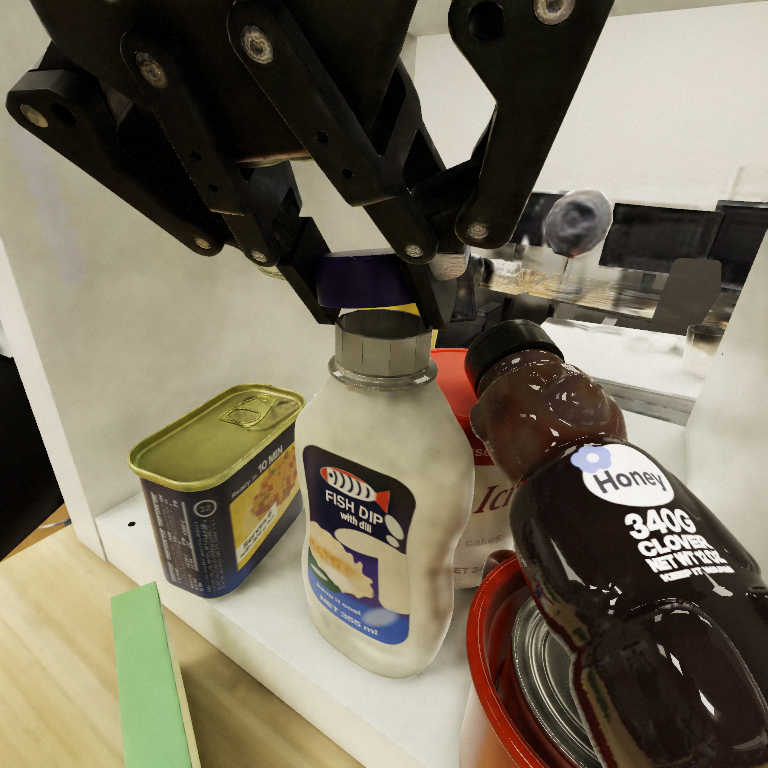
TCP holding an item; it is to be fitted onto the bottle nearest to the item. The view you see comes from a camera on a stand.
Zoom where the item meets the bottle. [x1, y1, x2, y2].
[300, 190, 500, 390]
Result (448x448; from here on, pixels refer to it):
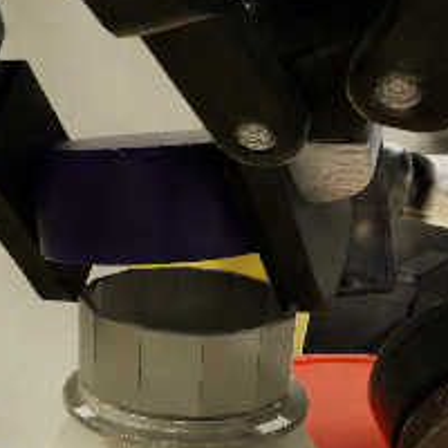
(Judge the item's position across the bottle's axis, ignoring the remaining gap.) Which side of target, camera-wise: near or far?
Far.
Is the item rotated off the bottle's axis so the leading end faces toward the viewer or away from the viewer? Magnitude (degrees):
Toward, 6°
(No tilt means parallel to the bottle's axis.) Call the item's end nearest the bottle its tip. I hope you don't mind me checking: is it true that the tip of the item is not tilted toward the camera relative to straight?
No
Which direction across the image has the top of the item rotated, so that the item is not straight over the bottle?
Left
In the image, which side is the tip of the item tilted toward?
Right
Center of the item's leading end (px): (166, 245)
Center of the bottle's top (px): (191, 297)
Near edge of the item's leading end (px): (162, 269)
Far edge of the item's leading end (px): (170, 227)
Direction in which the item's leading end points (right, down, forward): [0.05, 0.94, 0.34]
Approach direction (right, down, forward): [-0.05, 0.90, 0.44]
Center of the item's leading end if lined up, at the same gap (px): (193, 259)
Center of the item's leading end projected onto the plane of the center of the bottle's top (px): (165, 282)
